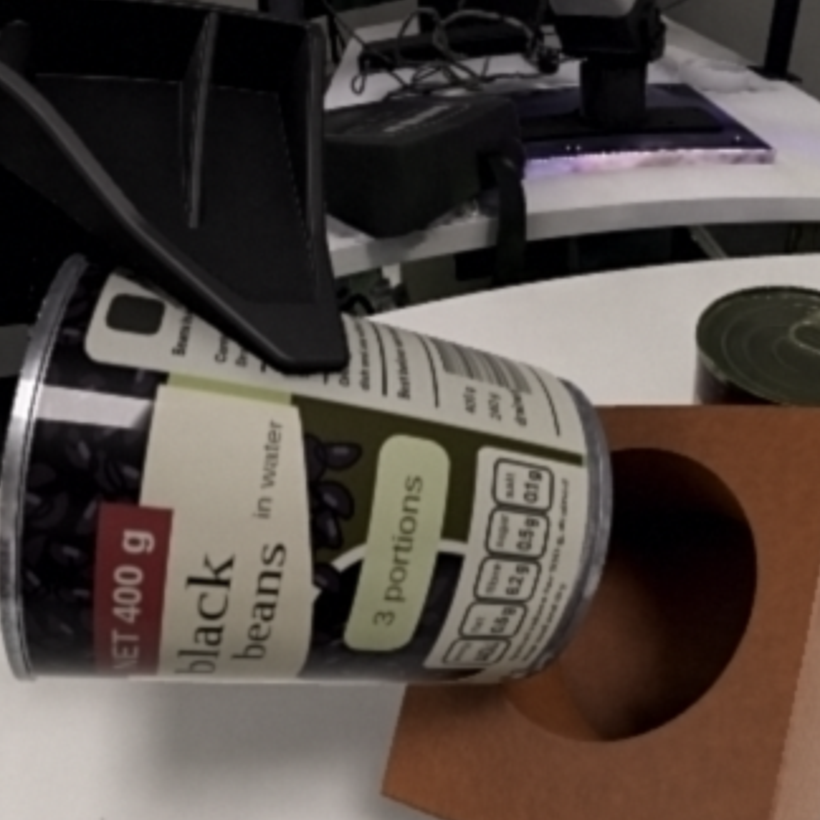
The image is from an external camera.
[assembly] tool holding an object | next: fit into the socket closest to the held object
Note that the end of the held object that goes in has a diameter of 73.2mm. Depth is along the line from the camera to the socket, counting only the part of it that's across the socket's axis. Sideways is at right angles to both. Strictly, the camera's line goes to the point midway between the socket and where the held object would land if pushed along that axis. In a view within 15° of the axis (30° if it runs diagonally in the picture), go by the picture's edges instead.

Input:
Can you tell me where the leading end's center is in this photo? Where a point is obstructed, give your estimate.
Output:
(516, 525)
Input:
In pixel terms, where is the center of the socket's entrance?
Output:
(606, 586)
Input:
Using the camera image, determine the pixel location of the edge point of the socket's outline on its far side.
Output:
(512, 522)
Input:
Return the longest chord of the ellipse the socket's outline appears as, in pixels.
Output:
309
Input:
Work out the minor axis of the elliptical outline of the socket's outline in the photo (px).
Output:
257
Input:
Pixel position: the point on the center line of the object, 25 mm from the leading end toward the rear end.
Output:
(419, 512)
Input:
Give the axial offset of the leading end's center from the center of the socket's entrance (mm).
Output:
17
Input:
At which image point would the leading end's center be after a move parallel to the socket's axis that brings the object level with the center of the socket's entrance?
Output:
(554, 551)
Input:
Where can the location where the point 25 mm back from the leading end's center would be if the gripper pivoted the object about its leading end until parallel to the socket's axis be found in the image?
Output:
(450, 480)
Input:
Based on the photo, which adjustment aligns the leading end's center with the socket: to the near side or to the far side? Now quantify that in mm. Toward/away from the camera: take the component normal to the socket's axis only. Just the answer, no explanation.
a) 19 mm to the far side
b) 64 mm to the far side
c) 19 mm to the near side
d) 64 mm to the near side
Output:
c
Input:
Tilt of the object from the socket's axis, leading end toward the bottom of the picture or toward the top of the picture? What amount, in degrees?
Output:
22° up
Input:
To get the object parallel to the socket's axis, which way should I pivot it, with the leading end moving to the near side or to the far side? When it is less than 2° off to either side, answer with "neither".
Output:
Far side
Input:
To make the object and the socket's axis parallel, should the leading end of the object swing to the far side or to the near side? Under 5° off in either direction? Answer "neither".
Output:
Far side
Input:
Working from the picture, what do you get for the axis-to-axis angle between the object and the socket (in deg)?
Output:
26
